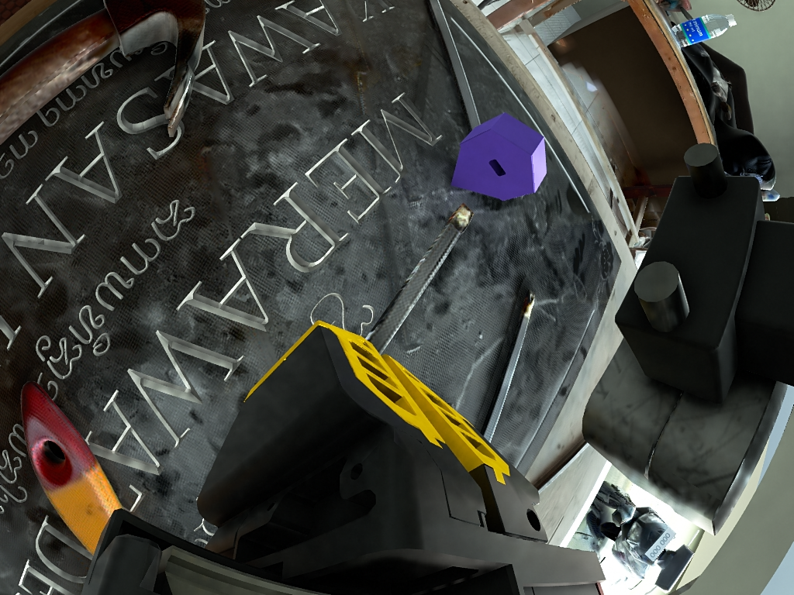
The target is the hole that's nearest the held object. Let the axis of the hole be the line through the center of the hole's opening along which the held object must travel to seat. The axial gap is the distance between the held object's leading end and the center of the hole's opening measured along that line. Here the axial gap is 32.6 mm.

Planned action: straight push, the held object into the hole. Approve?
No. Swing the held object's back end 8 deg to the near side, pivoting on its leading end. Roll it 3 deg clockwise, as seen from its back end. Shift the held object 4.6 mm to the far side. Then slide it straight in.
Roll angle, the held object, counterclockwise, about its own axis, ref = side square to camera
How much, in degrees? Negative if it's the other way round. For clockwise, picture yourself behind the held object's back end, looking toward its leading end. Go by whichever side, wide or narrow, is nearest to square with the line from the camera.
-22
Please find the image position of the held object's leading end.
(468, 208)
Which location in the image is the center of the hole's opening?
(497, 167)
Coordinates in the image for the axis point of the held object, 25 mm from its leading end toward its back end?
(435, 256)
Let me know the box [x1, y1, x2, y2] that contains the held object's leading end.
[462, 202, 474, 213]
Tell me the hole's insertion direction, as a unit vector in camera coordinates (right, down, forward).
[0.57, -0.76, 0.32]
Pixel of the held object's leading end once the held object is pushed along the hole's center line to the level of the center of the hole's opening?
(502, 162)
